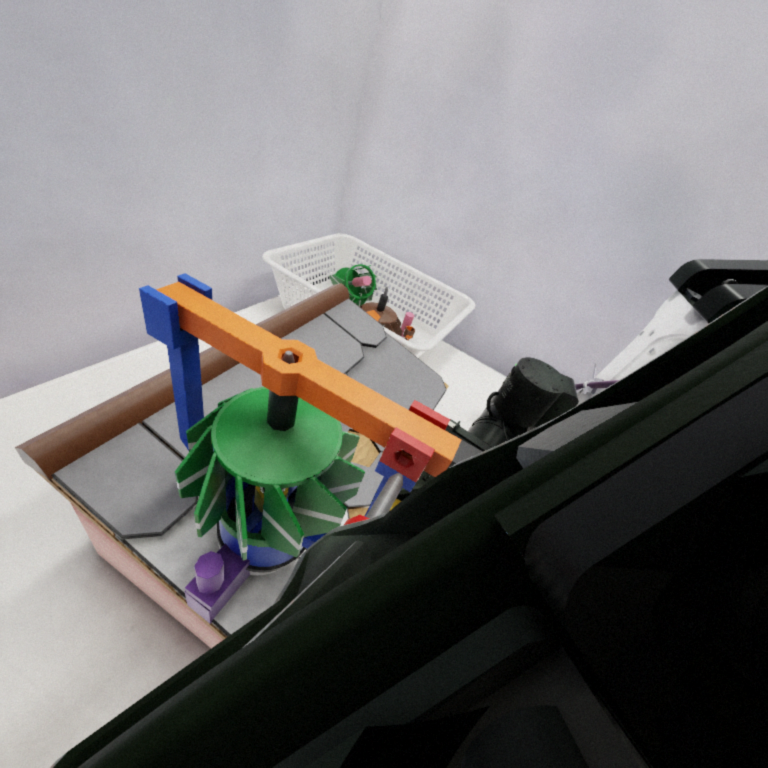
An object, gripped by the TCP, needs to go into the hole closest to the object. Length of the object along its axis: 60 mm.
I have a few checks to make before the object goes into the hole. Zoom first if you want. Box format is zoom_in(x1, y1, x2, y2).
zoom_in(330, 440, 440, 550)
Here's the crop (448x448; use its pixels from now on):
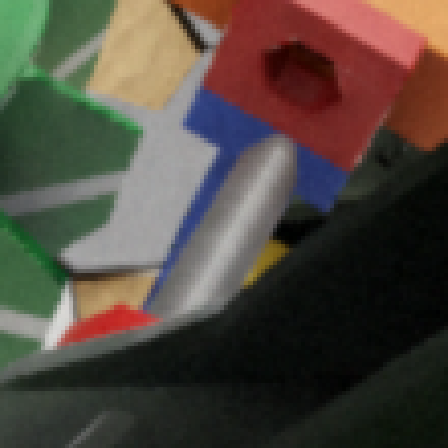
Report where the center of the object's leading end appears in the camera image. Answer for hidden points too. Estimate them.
(281, 147)
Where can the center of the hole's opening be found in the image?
(300, 77)
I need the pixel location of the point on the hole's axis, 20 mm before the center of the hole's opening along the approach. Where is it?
(213, 223)
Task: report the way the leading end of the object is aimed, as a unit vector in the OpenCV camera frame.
[0.36, -0.36, 0.86]
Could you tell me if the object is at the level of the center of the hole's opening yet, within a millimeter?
No
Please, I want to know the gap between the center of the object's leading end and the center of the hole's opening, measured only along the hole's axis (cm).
0.64
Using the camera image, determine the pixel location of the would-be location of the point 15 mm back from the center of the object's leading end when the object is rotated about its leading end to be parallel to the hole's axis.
(214, 263)
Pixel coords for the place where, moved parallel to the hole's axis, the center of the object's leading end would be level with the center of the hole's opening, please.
(307, 104)
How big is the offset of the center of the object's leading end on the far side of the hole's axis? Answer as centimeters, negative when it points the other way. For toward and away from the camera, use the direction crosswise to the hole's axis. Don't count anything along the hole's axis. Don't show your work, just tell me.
+0.30
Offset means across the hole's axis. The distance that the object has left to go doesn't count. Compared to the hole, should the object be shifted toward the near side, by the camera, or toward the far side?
Toward the near side, 3.0 mm.
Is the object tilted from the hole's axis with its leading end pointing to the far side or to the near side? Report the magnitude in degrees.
11.3° to the far side
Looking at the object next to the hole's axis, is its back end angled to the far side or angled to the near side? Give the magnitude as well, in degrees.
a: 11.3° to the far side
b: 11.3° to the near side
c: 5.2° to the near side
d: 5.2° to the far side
b
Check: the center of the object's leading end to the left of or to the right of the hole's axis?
Right
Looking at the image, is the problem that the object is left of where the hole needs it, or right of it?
It's right of it.
